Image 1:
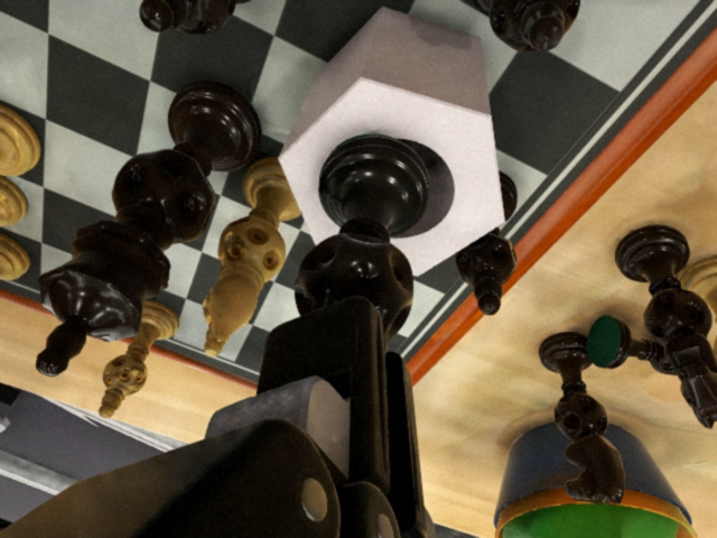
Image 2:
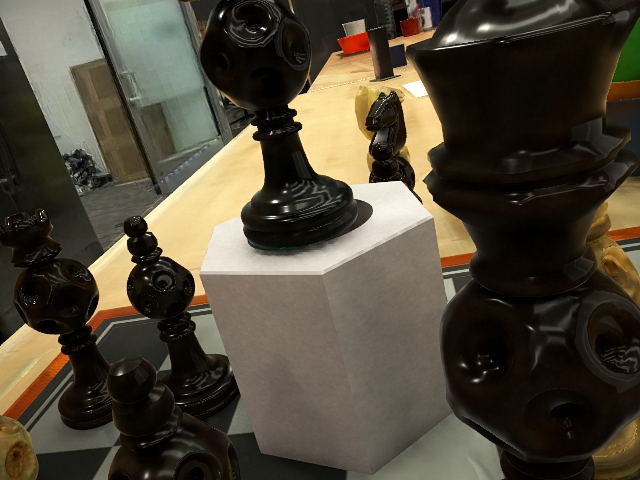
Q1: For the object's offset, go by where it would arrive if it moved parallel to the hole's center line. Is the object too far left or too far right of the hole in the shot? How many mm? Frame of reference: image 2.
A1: Left, 3 mm
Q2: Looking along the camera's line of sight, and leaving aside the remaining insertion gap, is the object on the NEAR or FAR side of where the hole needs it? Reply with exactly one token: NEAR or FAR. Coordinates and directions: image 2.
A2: NEAR
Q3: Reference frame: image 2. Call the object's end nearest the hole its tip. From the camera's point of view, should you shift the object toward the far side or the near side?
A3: The far side
